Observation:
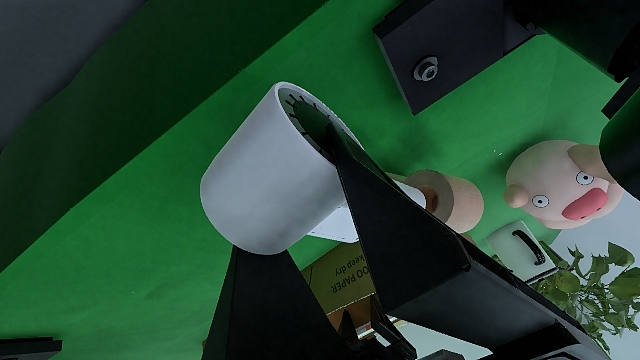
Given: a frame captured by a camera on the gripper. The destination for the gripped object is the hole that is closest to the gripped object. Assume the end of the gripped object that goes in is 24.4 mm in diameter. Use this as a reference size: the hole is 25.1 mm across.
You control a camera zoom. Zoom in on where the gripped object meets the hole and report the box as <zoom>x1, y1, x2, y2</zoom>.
<zoom>370, 150, 470, 250</zoom>
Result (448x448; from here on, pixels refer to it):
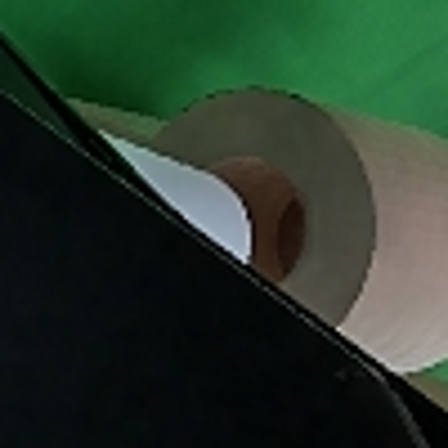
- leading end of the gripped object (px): [182, 242]
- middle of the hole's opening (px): [238, 227]
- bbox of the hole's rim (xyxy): [176, 156, 305, 298]
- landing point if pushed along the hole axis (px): [232, 248]

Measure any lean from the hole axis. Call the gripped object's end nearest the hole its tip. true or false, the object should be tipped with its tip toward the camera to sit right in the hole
true

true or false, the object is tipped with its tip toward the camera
false

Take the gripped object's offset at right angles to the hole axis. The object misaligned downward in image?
Yes

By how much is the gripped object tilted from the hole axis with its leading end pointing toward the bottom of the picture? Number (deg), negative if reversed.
4.1

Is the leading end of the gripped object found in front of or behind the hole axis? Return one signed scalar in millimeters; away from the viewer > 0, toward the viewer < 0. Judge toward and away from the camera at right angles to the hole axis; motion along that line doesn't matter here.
0.7
